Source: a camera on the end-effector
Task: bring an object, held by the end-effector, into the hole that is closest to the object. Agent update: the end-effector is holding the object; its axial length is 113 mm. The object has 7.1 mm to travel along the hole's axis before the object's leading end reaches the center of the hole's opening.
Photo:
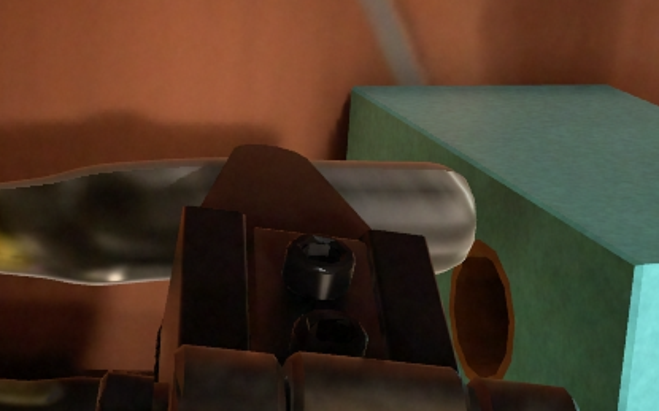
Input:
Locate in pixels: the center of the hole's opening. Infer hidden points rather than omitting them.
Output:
(480, 315)
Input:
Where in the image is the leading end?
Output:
(461, 219)
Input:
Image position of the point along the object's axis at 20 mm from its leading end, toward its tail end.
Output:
(293, 217)
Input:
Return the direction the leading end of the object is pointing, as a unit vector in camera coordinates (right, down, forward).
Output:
[0.92, 0.04, 0.39]
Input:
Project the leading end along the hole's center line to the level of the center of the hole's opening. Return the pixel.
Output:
(517, 216)
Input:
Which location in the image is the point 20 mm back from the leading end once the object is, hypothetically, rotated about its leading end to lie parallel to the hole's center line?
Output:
(291, 226)
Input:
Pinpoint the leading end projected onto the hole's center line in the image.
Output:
(426, 318)
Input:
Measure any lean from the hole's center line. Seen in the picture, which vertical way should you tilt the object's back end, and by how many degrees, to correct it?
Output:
Down, 2.8°
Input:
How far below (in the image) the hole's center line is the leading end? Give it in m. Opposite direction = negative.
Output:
-0.0112
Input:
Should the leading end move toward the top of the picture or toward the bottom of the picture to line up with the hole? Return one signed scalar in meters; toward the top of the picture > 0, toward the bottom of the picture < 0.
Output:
-0.0112
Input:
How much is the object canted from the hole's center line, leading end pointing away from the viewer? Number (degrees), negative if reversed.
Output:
1.6
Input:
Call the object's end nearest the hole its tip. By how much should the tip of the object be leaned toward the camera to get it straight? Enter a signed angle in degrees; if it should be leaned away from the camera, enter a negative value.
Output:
1.6°
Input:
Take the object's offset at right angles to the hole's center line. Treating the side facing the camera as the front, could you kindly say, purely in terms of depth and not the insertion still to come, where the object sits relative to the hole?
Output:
In front of it
